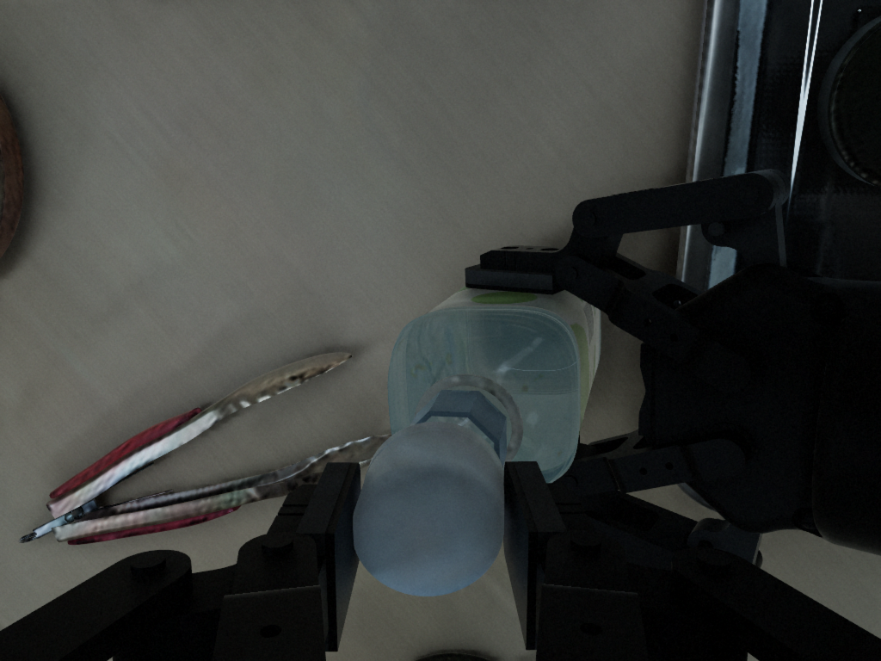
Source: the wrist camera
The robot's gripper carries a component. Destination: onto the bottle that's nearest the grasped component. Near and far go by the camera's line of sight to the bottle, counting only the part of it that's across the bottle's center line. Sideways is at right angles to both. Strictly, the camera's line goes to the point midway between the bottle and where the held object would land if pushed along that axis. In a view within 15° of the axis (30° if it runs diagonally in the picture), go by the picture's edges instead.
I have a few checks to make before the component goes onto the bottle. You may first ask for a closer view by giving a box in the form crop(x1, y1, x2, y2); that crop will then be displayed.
crop(290, 320, 570, 600)
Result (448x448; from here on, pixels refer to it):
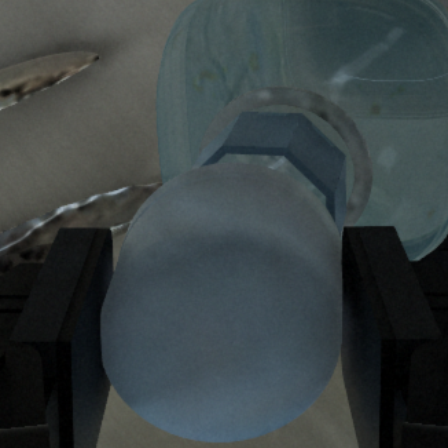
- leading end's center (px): [232, 263]
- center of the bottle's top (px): [257, 220]
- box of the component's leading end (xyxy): [121, 162, 342, 358]
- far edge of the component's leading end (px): [194, 353]
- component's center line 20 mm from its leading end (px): [233, 342]
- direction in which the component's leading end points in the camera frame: [-0.01, -0.30, 0.96]
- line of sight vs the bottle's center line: 27°
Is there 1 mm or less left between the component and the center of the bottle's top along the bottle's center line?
no
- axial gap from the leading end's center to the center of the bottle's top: 22 mm
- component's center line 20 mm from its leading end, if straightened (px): [201, 335]
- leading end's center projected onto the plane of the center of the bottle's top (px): [259, 201]
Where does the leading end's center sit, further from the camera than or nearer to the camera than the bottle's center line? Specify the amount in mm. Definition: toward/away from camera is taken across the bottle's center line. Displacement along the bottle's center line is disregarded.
nearer, 3 mm
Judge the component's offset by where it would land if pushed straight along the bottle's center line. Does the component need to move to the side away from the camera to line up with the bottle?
Yes
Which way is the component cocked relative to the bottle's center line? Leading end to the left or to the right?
left
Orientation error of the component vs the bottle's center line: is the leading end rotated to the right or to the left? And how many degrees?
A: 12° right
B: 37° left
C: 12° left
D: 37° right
C
